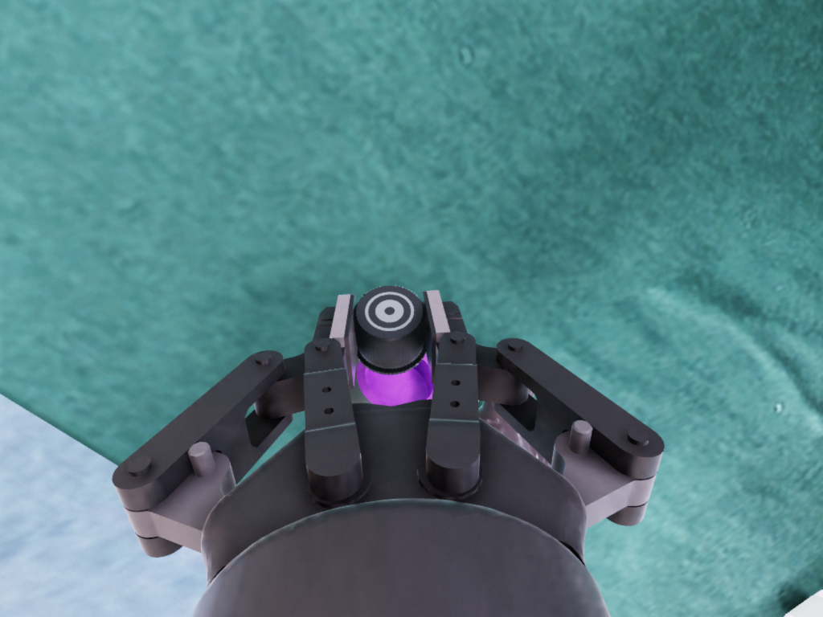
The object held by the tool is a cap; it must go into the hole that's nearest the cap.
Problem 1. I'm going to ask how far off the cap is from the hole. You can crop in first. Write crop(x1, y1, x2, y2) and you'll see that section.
crop(270, 280, 460, 470)
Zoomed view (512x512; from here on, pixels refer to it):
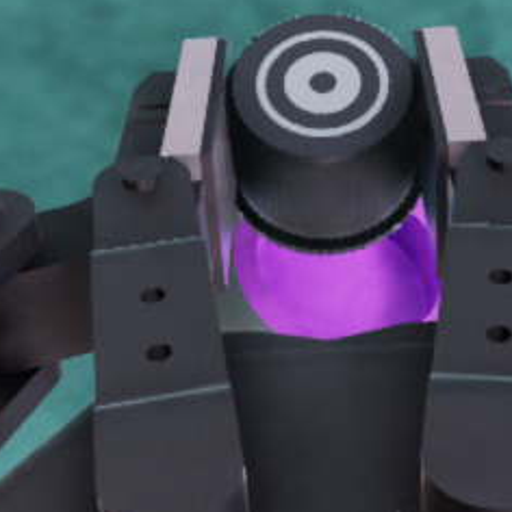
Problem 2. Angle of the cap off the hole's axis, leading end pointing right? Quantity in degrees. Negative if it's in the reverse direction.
11
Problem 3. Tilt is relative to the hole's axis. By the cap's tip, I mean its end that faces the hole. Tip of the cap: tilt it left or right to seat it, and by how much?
Left by 11°
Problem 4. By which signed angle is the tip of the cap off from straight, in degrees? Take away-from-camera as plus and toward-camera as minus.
+9°
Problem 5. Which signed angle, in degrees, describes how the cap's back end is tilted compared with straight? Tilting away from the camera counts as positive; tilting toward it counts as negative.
-9°
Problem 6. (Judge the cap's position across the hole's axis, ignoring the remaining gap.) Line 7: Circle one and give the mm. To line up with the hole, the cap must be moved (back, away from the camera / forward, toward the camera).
Back, away from the camera, 3.2 mm
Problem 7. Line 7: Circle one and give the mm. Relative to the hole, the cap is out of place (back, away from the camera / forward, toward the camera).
Forward, toward the camera, 3.2 mm
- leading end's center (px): (326, 167)
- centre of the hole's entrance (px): (350, 260)
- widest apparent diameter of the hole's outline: 190 px
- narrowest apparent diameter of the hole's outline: 152 px
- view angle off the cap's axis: 34°
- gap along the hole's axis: 2.47 cm
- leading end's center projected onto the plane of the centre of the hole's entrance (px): (297, 257)
